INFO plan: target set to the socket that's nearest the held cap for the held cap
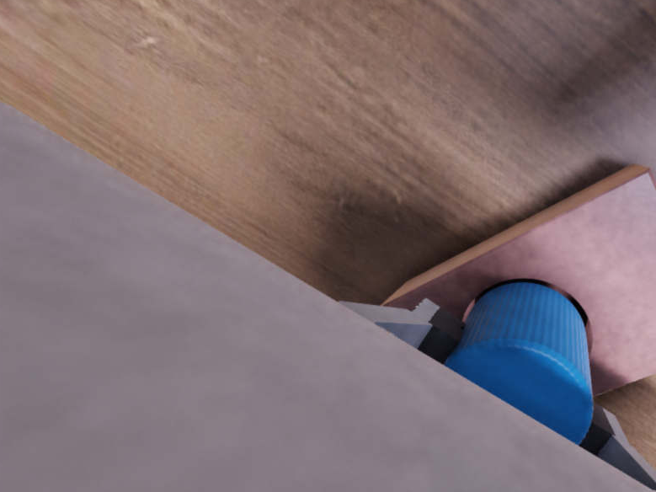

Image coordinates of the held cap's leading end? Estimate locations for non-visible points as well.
(524,338)
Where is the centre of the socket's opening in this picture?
(525,339)
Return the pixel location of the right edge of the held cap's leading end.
(584,348)
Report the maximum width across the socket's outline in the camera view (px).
132 px
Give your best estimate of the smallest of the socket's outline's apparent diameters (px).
114 px
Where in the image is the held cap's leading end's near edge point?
(534,283)
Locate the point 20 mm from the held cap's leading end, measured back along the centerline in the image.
(517,376)
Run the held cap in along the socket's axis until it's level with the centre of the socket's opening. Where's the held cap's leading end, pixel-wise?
(525,334)
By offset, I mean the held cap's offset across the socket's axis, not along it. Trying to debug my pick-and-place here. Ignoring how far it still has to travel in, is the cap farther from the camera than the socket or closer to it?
Closer
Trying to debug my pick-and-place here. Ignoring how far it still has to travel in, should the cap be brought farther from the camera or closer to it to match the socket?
Farther
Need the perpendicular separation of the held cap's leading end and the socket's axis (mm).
2.0 mm
